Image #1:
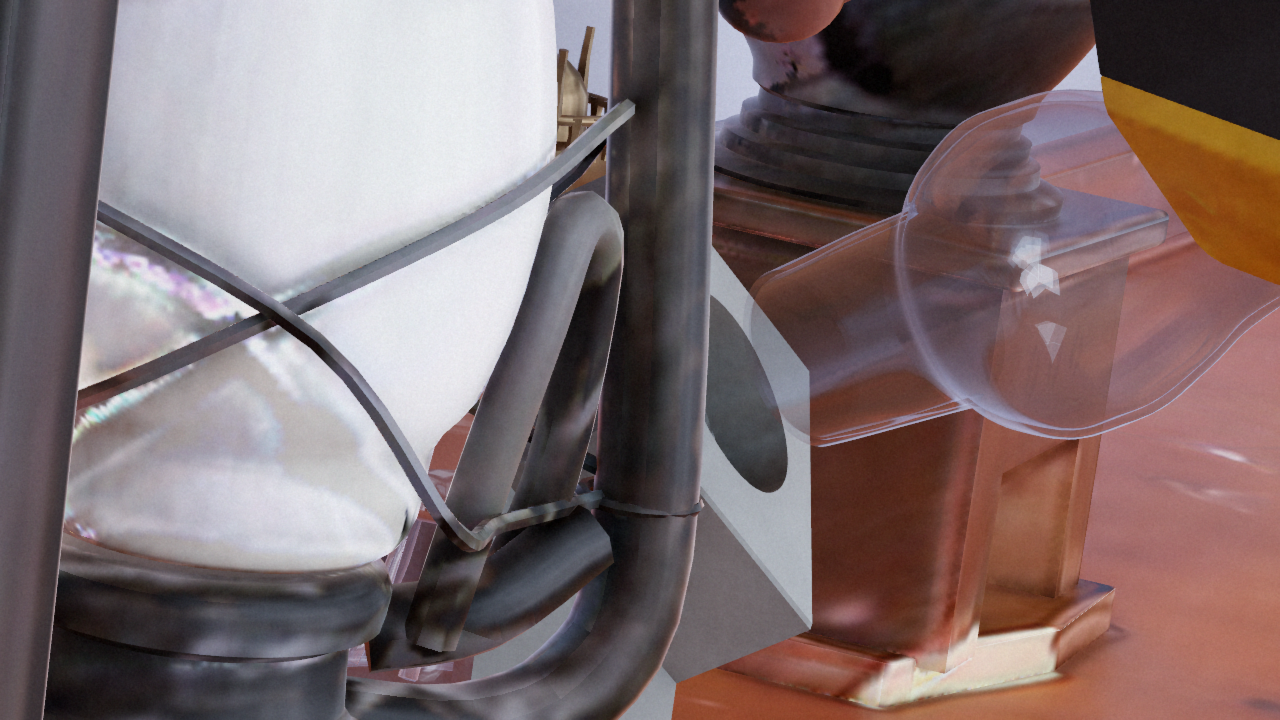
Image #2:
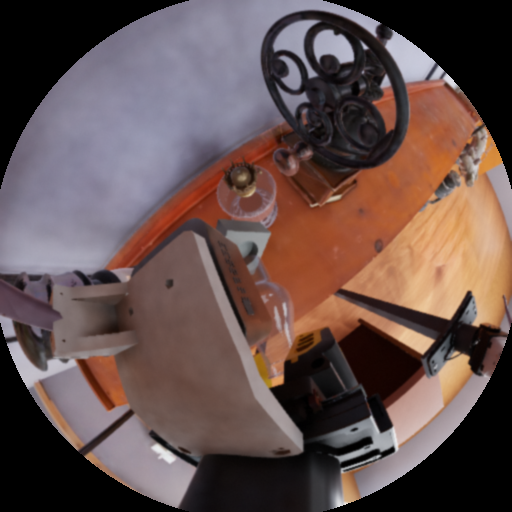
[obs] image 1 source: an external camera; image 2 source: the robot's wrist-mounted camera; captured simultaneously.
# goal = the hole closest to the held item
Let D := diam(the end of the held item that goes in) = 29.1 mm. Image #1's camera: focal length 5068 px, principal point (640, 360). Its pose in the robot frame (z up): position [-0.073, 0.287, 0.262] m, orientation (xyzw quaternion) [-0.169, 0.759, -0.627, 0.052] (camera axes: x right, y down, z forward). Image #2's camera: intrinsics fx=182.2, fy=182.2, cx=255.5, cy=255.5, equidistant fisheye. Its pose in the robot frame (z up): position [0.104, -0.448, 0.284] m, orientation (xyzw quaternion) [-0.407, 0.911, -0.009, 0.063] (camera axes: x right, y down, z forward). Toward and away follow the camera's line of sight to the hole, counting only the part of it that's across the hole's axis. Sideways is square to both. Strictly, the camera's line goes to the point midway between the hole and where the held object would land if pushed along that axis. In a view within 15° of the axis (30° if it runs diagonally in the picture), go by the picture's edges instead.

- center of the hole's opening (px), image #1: (733, 390)
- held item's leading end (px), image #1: (801, 357)
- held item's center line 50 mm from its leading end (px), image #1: (1071, 262)
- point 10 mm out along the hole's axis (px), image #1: (790, 366)
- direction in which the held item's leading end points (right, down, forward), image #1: [-0.76, 0.28, 0.59]
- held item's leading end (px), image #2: (248, 263)
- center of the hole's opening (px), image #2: (244, 255)
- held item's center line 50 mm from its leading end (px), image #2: (264, 309)
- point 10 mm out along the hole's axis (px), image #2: (248, 260)
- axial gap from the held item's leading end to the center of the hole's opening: 1.28 cm
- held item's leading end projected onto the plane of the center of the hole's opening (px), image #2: (242, 256)
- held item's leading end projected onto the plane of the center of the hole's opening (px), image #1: (727, 389)
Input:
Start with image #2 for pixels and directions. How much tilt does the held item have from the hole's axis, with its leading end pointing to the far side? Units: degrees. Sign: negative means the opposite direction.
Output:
-4
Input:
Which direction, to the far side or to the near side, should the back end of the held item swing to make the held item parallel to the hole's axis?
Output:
near side
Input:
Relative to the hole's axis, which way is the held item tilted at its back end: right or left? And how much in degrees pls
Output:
left, 15°
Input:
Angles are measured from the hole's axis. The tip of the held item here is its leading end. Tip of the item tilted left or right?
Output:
Right
